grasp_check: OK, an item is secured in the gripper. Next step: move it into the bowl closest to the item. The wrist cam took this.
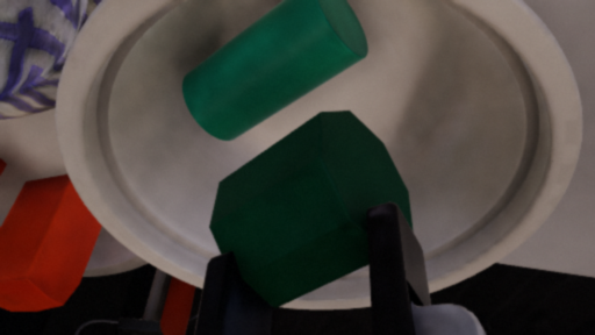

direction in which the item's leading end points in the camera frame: [0.05, -0.71, 0.71]

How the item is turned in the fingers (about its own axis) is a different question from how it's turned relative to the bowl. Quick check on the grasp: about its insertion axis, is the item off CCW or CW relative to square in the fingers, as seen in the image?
CCW

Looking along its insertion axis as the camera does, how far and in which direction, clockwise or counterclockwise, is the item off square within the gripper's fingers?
It's 14° counterclockwise off square in the fingers.
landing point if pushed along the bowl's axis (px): [314, 156]
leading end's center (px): [314, 158]
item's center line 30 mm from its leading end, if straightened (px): [311, 241]

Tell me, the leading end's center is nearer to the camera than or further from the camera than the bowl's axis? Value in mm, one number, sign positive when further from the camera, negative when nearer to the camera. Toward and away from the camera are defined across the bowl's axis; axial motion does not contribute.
-12

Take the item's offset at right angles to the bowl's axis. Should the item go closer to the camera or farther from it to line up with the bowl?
Farther
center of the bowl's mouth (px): [312, 183]

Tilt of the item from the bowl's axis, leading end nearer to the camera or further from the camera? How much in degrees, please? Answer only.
further, 1 deg
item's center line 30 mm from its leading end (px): [310, 240]
